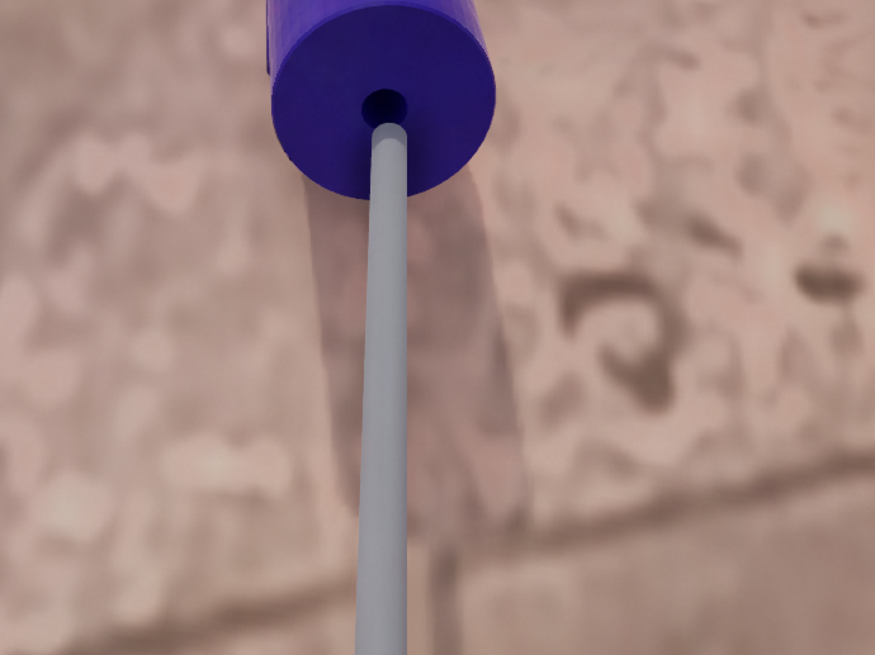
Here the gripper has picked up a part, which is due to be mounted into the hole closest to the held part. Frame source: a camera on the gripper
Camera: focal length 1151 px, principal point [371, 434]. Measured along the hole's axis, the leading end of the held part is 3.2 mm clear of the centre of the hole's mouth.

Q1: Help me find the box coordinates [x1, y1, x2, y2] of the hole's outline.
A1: [361, 89, 407, 129]
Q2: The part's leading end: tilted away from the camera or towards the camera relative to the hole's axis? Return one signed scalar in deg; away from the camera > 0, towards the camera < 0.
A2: -0.2
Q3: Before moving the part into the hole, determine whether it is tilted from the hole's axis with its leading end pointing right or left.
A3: right
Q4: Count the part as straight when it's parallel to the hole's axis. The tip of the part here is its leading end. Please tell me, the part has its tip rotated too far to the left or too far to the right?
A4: Too far to the right.
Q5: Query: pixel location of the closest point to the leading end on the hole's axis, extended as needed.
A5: [386, 122]
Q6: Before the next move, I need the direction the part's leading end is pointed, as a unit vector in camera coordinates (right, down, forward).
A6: [0.02, -0.76, 0.65]
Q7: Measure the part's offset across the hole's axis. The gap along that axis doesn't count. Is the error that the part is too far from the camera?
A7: Yes
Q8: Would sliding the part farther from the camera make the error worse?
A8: Yes
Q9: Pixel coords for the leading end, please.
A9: [389, 137]
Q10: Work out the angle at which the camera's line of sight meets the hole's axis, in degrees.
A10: 32.8°
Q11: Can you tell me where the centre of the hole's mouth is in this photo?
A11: [384, 109]
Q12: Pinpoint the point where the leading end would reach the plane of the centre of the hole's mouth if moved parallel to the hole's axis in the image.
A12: [387, 125]
